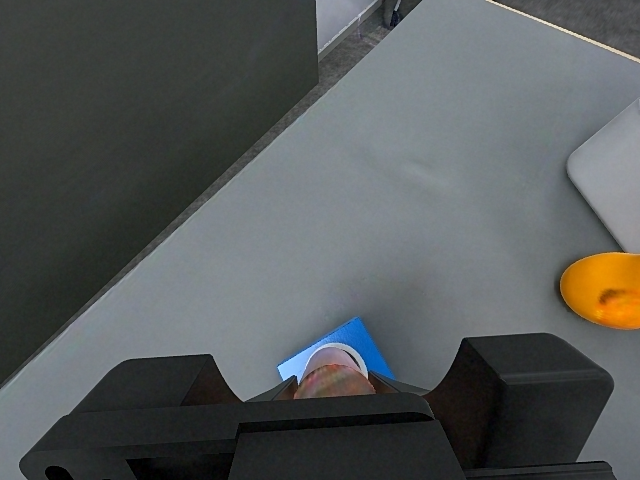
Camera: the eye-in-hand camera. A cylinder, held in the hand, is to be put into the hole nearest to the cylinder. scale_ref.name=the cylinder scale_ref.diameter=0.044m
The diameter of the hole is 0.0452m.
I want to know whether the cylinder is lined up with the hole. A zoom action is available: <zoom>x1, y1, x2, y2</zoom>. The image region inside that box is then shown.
<zoom>260, 320, 370, 430</zoom>
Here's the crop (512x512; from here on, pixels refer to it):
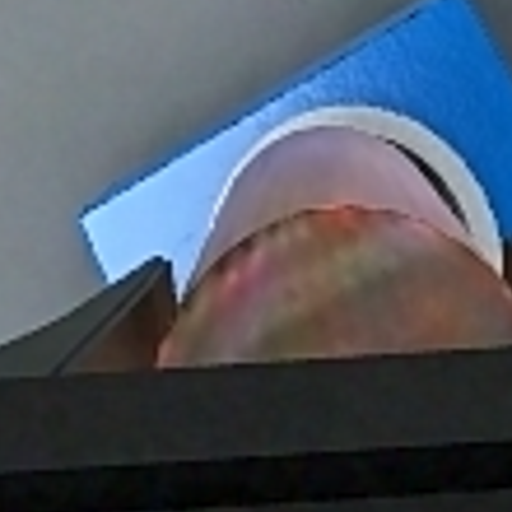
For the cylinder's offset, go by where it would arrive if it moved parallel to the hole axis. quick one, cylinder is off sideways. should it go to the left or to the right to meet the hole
to the right
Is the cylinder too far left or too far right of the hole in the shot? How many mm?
Left, 4.2 mm
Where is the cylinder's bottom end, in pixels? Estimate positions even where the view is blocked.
(331, 255)
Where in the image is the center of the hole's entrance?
(353, 266)
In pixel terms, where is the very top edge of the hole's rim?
(351, 132)
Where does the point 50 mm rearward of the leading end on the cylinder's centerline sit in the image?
(340, 327)
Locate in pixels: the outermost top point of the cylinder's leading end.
(329, 124)
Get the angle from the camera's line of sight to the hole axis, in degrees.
12°
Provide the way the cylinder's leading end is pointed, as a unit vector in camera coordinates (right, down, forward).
[0.02, 0.33, 0.94]
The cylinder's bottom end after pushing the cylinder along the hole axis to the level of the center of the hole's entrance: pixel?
(331, 253)
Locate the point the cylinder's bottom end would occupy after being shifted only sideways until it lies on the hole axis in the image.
(354, 269)
